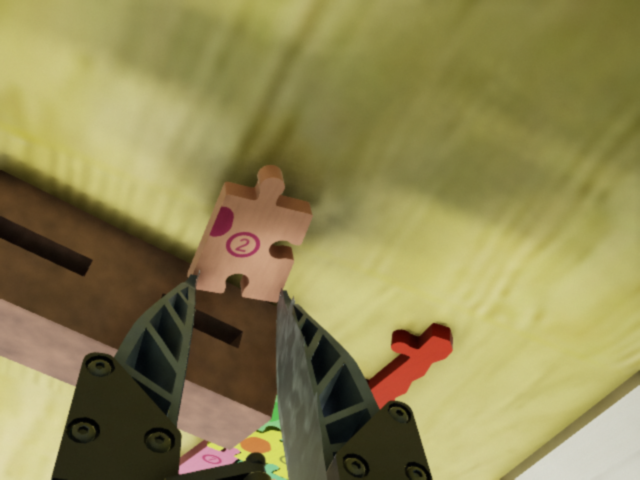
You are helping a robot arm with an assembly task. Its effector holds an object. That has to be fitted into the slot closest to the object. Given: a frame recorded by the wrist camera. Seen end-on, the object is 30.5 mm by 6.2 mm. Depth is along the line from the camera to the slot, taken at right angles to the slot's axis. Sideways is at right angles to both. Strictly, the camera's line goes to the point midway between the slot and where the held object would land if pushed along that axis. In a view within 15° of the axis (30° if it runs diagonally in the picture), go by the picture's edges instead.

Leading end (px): (232, 288)
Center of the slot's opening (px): (200, 321)
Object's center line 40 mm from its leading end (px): (276, 195)
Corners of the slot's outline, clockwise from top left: (162, 293), (243, 331), (238, 348), (155, 310)
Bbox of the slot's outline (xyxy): [155, 293, 243, 348]
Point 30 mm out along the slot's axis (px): (238, 278)
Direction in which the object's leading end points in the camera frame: [-0.39, 0.72, 0.57]
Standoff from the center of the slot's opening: 24.1 mm
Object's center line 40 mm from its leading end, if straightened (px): (293, 221)
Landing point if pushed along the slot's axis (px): (202, 322)
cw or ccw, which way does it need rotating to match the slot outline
cw
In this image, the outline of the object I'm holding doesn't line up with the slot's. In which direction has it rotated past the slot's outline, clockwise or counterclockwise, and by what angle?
Counterclockwise, 14°.
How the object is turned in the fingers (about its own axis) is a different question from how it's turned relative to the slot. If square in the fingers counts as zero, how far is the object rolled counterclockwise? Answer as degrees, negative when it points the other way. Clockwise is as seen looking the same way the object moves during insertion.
7
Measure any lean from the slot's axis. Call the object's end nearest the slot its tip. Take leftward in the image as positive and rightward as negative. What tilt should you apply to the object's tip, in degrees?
13°
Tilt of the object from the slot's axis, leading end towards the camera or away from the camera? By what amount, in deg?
Towards, 7°
